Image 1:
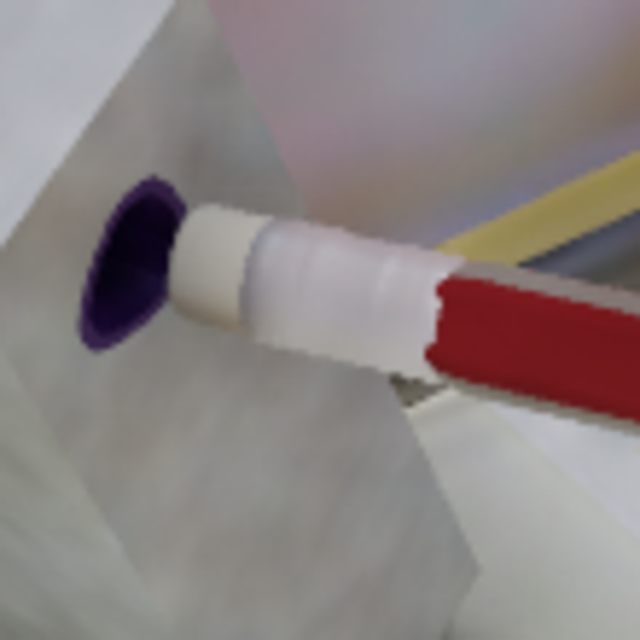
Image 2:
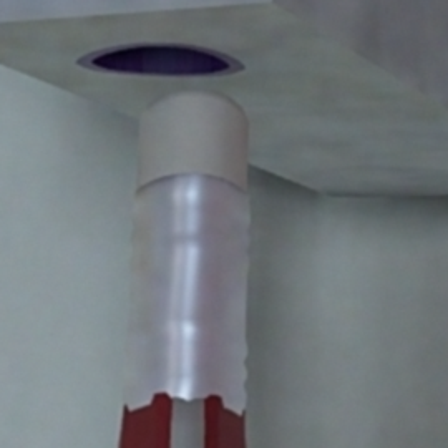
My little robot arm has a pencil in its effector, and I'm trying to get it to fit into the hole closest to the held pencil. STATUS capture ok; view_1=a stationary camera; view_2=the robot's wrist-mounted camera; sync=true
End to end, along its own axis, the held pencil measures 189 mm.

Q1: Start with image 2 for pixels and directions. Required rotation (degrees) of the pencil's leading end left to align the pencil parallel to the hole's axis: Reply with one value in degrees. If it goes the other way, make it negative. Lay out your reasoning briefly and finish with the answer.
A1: Leading end at x=195, y=104
10 mm back along its center line: x=189, y=260
If it were straight, that would be at x=190, y=268
The difference has a component of 1.3 px left
At about 16.71 px/mm, that's 1.3 / 16.71 = 0.1 mm
Its back end leans asin(0.1 / 10) = 1° that way, so its leading end points right
Final answer: 1
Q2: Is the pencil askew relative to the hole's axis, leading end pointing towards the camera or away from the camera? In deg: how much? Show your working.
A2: If it were straight, the pencil would be seen about 79° from end-on
It's seen about 67° from end-on
Its back end leans 79 - 67 = 12° towards the camera, so its leading end points away from the camera
Final answer: 12 degrees away
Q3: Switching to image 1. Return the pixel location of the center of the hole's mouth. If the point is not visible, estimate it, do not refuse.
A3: x=136, y=264
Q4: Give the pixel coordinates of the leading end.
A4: x=196, y=260
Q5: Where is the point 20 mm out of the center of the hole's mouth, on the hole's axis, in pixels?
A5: x=424, y=391
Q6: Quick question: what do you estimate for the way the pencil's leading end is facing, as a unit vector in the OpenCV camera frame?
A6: [-0.83, -0.13, 0.54]
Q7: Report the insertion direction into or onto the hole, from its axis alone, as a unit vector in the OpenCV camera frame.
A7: [-0.85, -0.31, 0.44]
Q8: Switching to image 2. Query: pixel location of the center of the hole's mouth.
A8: x=161, y=61
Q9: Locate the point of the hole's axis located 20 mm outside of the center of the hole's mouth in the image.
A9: x=150, y=391
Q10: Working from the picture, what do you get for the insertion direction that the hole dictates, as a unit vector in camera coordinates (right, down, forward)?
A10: [0.02, -0.97, 0.26]
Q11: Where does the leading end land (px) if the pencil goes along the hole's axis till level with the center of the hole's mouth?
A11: x=196, y=62
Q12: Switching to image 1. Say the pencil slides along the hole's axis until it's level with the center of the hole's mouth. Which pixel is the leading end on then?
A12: x=159, y=244
